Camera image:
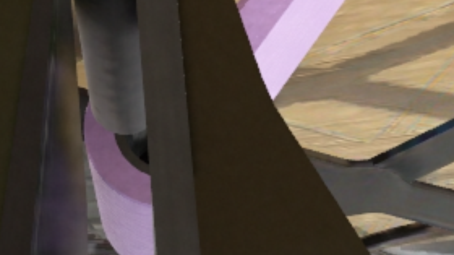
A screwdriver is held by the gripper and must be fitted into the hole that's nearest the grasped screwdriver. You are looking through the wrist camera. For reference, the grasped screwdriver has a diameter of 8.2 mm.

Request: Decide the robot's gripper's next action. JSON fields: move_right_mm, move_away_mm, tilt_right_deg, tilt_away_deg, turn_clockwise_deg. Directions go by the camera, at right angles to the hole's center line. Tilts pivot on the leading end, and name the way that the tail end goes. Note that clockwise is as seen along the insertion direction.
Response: {"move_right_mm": 5.1, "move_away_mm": 3.5, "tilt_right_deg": 0, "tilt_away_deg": -3, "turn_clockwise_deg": 0}
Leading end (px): [126, 104]
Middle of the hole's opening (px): [169, 125]
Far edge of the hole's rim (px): [167, 81]
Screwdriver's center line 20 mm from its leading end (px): [118, 28]
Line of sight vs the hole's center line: 19°
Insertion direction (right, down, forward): [-0.01, 0.33, 0.94]
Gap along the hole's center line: 18.2 mm
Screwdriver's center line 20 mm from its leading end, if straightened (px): [119, 36]
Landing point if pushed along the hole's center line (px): [131, 153]
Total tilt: 3°
